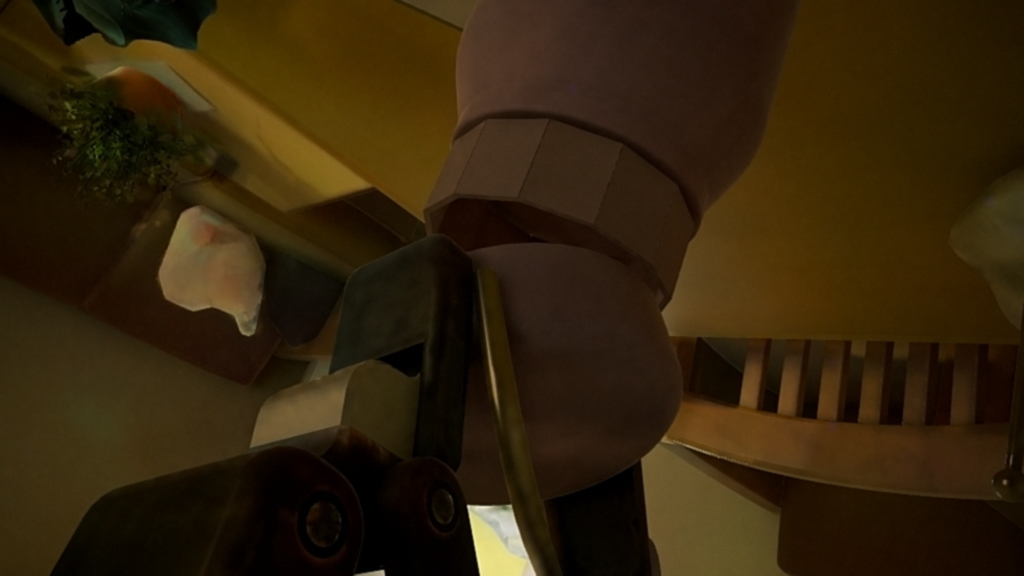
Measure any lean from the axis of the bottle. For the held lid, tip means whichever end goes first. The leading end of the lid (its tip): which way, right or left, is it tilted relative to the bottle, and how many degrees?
Left, 24.3°
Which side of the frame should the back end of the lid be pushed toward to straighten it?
Left
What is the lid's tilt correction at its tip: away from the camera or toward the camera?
The tip needs 25.5° toward the camera.
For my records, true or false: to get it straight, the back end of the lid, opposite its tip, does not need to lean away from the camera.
False
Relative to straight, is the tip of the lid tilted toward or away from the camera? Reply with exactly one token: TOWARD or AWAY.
AWAY
